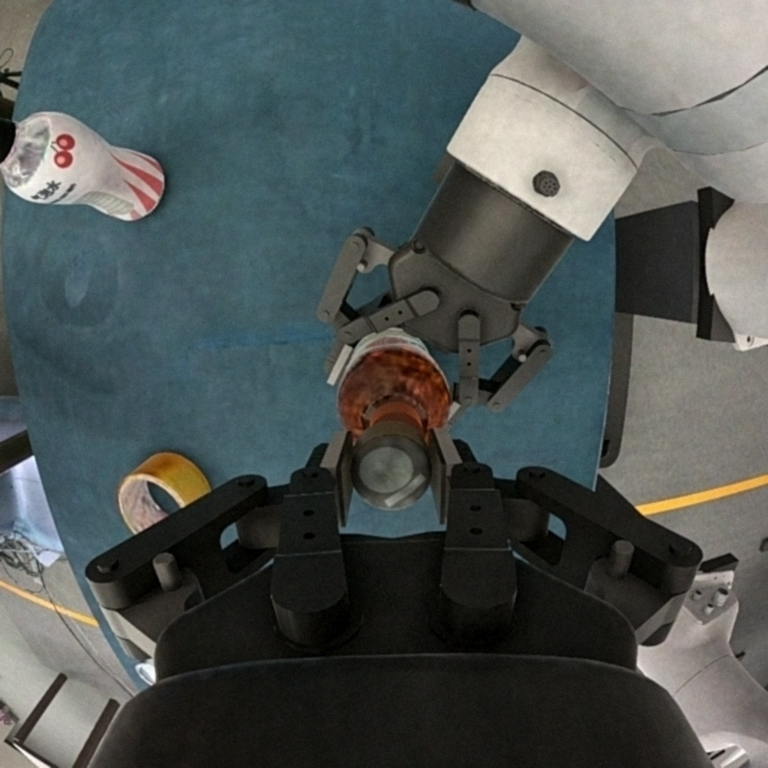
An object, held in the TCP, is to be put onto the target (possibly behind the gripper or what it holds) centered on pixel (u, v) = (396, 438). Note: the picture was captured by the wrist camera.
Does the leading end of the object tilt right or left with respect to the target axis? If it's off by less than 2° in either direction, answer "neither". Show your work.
Leading end at (390, 458)
10 mm back along its center line: (391, 466)
If it were straight, that would be at (391, 469)
The difference has a component of 0.0 px right
At about 2.68 px/mm, that's 0.0 / 2.68 = 0.0 mm
Its back end leans asin(0.0 / 10) = 0° that way
Answer: neither

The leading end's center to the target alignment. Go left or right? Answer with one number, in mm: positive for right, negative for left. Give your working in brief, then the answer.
Leading end at (390, 458), target at (396, 438)
Gap along the axis ≈ 23.0 mm
Pushed straight on, it lands at (389, 437)
Its miss has a component of 6.4 px left
Scale that way ≈ 2.22 px/mm
Offset = 6.4 / 2.22 = 2.9 mm
Answer: 2.9

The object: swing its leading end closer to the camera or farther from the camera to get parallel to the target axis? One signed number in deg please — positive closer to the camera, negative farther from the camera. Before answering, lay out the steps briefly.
Leading end at (390, 458)
10 mm back along its center line: (391, 466)
If it were straight, that would be at (391, 469)
The difference has a component of 2.2 px closer to the camera
At about 2.41 px/mm, that's 2.2 / 2.41 = 0.9 mm
Its back end leans asin(0.9 / 10) = 5° that way, so its leading end points farther from the camera
Answer: 5

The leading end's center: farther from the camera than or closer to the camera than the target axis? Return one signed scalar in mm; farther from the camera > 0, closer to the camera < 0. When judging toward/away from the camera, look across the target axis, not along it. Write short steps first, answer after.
Leading end at (390, 458), target at (396, 438)
Gap along the axis ≈ 23.0 mm
Pushed straight on, it lands at (389, 437)
Its miss has a component of 1.0 px closer to the camera
Scale that way ≈ 2.06 px/mm
Offset = 1.0 / 2.06 = 0.5 mm
Answer: -0.5
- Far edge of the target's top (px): (397, 463)
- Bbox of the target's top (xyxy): [368, 411, 424, 463]
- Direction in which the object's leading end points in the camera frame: [0.00, -0.14, 0.99]
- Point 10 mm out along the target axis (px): (397, 446)
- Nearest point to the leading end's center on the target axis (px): (398, 459)
